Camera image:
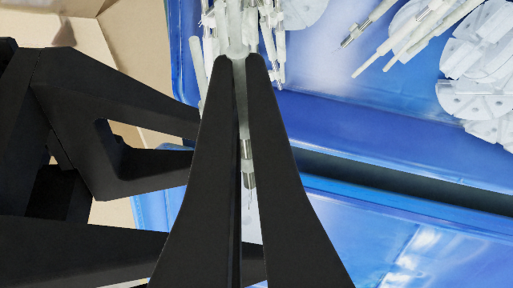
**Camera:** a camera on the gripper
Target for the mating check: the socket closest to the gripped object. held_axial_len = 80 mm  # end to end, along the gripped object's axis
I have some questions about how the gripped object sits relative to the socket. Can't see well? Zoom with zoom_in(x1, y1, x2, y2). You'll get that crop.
zoom_in(190, 140, 330, 280)
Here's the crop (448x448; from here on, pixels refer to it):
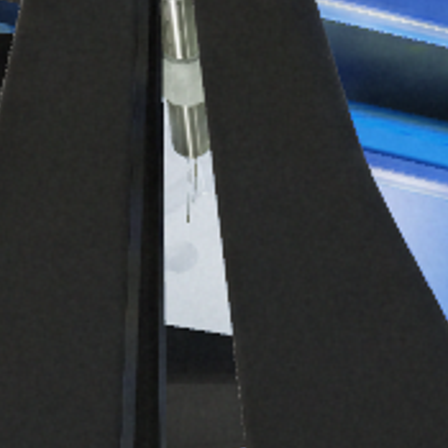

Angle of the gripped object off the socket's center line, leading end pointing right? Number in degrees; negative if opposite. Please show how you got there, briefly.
Leading end at (191, 212)
30 mm back along its center line: (170, 5)
If it were straight, that would be at (160, 1)
The difference has a component of 8.7 px right
At about 13.49 px/mm, that's 8.7 / 13.49 = 0.6 mm
Its back end leans asin(0.6 / 30) = 1° that way, so its leading end points left
Final answer: -1

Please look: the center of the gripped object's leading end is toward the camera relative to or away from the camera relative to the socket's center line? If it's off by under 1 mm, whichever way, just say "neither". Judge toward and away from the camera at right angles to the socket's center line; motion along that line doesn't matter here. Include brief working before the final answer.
Leading end at (191, 212), socket at (179, 258)
Gap along the axis ≈ 12.4 mm
Pushed straight in, it lands at (201, 281)
Its miss has a component of 26.6 px toward the camera
Scale that way ≈ 9.36 px/mm
Offset = 26.6 / 9.36 = 2.8 mm
Final answer: toward

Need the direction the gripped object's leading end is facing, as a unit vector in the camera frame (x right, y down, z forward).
[0.04, 0.60, 0.80]

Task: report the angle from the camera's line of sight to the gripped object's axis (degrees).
31°

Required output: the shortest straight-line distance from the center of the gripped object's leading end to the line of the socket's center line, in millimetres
3.3 mm
